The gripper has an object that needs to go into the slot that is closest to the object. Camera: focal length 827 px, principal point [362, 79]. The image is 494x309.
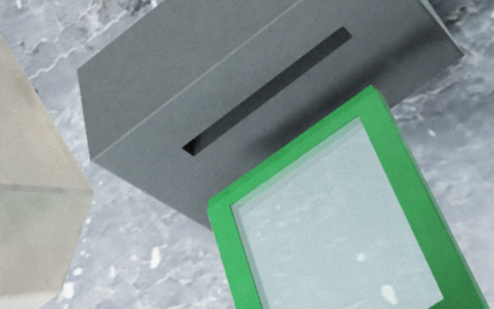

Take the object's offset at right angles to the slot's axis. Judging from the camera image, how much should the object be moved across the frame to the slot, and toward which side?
0.8 mm toward the left
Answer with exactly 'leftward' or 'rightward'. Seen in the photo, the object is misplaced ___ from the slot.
rightward
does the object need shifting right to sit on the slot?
no
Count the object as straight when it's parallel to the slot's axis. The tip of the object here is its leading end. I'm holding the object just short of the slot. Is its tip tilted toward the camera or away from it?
Toward the camera.
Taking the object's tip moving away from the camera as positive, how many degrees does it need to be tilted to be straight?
7.3°
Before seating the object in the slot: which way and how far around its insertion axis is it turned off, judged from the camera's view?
counterclockwise 1.9°
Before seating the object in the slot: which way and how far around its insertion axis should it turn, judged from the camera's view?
clockwise 1.9°
